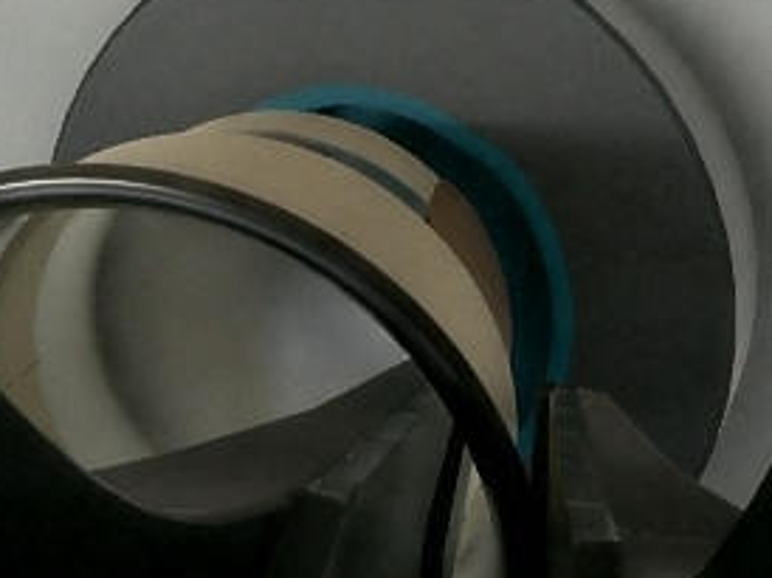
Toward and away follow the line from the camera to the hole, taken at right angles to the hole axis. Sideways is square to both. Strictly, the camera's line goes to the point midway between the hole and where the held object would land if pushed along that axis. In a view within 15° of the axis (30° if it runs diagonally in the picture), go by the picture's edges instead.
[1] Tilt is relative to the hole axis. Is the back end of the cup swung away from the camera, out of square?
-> No
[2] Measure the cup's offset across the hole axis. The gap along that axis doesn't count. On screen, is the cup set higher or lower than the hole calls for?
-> higher
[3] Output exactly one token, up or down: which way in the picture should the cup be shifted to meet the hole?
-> down
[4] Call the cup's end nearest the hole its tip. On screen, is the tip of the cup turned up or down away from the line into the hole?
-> up
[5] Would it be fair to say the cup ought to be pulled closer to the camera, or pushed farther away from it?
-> pulled
